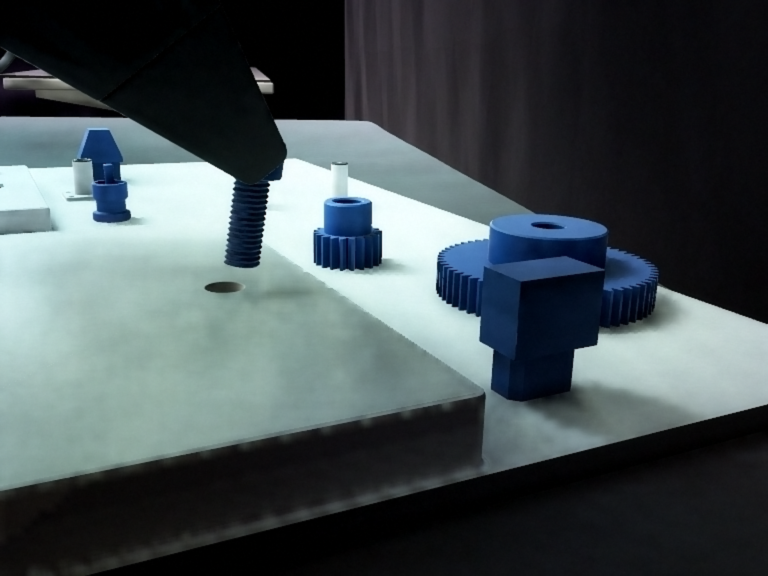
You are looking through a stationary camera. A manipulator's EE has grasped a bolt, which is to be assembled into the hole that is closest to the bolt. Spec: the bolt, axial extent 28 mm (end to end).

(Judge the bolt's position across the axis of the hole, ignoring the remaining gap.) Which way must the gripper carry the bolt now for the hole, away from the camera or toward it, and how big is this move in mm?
Away from the camera, 2 mm.

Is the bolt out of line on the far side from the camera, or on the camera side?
On the camera side, 2 mm.

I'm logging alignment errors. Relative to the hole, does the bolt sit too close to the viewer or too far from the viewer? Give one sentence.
It sits too close to the viewer.

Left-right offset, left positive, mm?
-4 mm

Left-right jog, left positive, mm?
4 mm

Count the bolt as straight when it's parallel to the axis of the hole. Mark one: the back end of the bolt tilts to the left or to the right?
right

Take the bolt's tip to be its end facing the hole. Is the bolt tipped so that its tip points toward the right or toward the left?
Its tip points toward the left.
